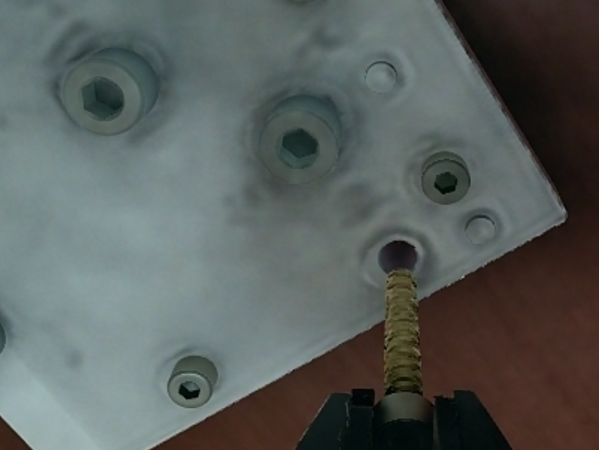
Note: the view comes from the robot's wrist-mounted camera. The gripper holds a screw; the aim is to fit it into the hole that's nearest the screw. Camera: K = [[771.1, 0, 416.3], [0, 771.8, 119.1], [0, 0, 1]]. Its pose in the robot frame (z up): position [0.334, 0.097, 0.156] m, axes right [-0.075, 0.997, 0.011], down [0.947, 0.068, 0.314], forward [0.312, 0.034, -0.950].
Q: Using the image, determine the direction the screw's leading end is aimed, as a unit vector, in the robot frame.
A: [-0.06, -0.03, -1.00]

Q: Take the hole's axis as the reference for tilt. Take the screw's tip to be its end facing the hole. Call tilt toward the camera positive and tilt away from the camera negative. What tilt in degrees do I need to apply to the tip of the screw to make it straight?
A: -3.7°

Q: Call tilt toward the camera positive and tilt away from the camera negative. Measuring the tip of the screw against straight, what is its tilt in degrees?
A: +3.7°

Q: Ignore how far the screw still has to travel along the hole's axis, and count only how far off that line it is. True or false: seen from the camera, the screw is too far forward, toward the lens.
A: True

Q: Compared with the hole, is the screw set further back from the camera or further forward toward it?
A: Further forward

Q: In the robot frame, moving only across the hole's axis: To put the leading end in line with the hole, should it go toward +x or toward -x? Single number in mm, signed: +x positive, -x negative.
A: 3

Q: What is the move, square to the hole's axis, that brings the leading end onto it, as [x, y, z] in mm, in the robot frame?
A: [3.2, -0.3, 0.0]

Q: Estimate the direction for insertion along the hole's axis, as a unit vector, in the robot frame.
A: [0.00, 0.00, -1.00]

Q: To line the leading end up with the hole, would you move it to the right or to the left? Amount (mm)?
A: 0 mm

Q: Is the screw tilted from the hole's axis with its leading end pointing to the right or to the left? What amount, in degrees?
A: Left, 1.3°
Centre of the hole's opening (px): (398, 258)
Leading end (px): (400, 277)
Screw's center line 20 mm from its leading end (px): (402, 362)
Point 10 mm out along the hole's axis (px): (397, 288)
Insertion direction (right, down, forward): [-0.01, -0.31, 0.95]
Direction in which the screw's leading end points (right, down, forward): [-0.03, -0.38, 0.93]
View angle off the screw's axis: 33.6°
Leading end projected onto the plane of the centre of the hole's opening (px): (401, 241)
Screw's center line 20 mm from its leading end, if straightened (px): (399, 354)
